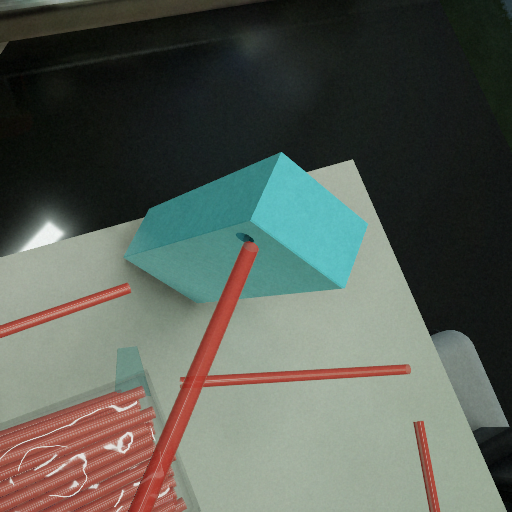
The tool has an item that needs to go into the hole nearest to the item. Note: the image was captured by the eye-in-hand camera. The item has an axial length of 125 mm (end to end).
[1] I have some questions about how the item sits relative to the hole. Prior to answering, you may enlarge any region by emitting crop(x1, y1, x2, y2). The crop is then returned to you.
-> crop(180, 180, 330, 330)
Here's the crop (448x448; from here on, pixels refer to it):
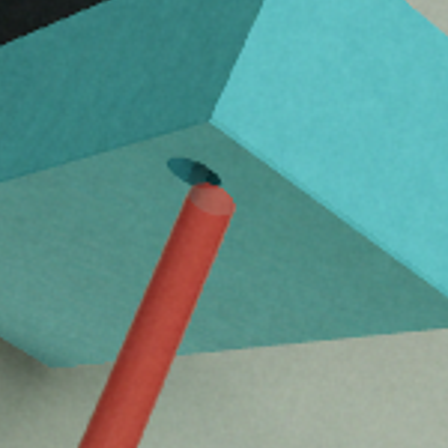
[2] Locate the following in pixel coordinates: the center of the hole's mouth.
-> (194, 173)
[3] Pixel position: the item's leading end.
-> (211, 199)
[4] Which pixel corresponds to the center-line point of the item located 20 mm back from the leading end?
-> (149, 348)
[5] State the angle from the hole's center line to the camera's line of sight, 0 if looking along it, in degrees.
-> 67
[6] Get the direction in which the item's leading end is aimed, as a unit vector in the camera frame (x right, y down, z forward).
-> [0.32, -0.77, 0.55]
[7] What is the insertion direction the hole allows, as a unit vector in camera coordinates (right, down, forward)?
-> [0.37, -0.85, 0.38]
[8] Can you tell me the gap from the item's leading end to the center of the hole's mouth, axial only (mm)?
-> 6.0
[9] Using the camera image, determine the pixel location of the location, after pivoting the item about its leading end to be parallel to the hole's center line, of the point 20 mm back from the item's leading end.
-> (139, 360)
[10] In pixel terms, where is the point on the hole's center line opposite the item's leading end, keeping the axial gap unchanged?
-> (174, 217)
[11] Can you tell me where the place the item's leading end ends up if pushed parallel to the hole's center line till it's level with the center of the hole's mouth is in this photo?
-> (232, 153)
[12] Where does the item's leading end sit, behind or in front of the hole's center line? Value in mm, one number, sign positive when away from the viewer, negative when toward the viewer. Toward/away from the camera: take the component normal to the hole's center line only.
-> -9.4
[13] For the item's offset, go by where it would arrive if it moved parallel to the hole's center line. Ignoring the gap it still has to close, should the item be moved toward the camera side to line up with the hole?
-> No
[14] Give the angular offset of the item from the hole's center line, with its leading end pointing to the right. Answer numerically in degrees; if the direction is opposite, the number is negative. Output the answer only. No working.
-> -1
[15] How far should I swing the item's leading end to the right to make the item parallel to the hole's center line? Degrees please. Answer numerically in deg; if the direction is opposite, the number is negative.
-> 1
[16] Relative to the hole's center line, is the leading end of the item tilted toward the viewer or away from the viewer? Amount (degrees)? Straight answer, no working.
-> 11 degrees away
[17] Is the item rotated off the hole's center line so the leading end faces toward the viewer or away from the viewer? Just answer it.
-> away
